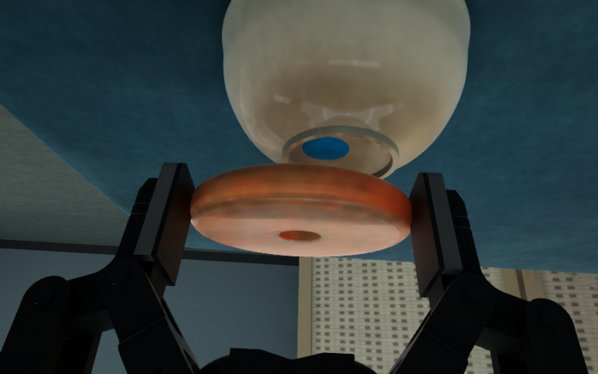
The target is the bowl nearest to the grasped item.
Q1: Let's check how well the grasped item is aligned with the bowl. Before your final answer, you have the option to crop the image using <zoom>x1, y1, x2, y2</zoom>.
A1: <zoom>190, 0, 540, 350</zoom>
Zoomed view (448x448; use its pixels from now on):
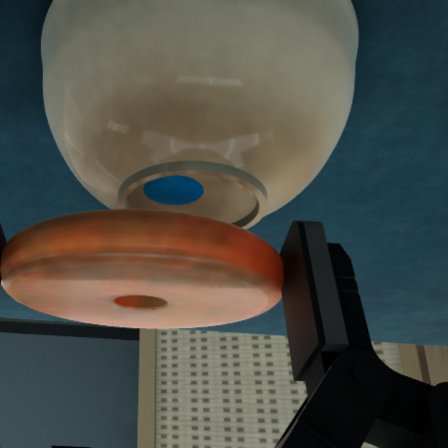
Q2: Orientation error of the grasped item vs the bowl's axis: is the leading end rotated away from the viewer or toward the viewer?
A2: toward
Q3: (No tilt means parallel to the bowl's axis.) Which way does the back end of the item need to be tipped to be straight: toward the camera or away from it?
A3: The back end needs to be tipped toward the camera.
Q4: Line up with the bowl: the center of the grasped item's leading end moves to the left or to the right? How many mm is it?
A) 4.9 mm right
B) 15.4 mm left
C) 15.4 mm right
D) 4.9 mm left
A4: C
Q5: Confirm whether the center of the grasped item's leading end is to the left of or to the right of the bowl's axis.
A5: left
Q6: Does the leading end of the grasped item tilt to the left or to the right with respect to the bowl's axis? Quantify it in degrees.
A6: left, 1°
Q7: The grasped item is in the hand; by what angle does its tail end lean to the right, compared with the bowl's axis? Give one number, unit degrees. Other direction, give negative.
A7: 1
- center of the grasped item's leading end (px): (142, 261)
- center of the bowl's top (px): (191, 209)
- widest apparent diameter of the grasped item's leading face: 271 px
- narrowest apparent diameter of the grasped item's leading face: 91 px
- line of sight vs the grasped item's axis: 71°
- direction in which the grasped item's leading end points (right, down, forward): [0.04, -0.93, 0.36]
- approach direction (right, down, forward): [0.06, -0.91, 0.41]
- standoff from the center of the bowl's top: 20.1 mm
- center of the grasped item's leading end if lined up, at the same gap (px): (189, 264)
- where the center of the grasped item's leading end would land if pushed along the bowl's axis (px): (145, 206)
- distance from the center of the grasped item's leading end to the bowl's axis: 15.5 mm
